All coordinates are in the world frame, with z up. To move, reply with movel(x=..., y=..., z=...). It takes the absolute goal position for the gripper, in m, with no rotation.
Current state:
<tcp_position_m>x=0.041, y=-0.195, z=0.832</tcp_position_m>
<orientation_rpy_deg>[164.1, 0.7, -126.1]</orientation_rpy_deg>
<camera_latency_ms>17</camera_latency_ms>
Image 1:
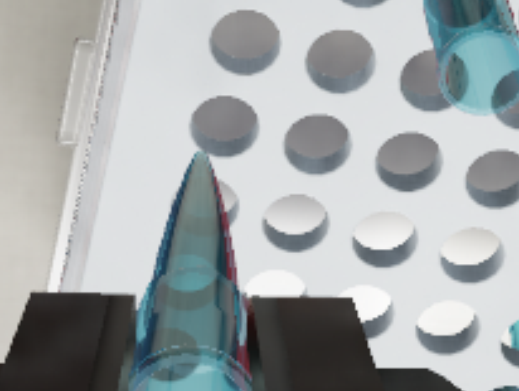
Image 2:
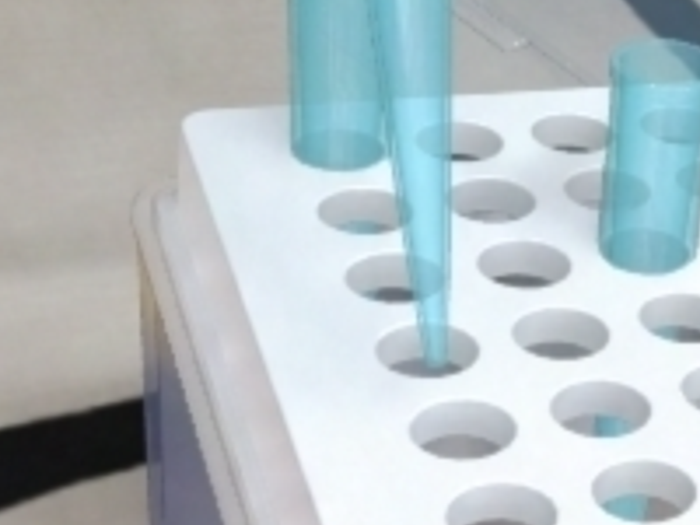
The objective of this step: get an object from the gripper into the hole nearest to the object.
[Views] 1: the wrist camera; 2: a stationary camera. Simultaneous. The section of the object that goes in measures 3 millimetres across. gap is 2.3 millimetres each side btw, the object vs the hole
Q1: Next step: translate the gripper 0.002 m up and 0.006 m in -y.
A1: movel(x=0.041, y=-0.201, z=0.834)
